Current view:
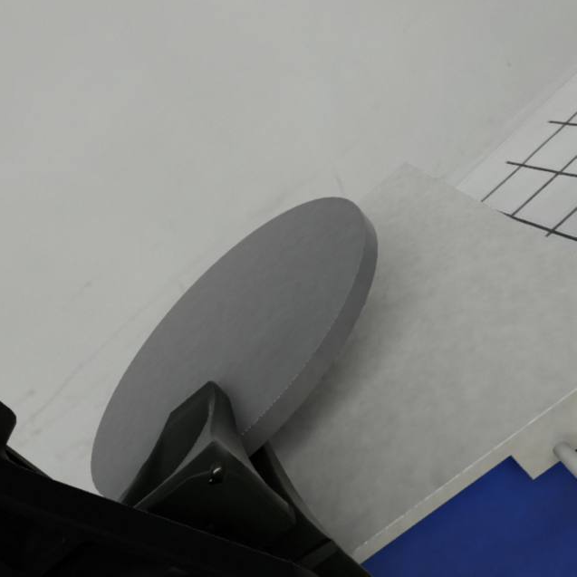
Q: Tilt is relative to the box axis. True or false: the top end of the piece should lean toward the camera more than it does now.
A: True
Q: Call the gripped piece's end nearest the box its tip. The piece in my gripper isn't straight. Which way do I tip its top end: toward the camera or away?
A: Toward the camera.
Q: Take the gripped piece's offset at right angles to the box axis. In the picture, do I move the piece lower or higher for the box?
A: Move it higher in the picture.
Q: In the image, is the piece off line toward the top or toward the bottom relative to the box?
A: Toward the bottom
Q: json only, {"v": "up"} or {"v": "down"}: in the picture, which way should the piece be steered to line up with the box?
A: {"v": "up"}
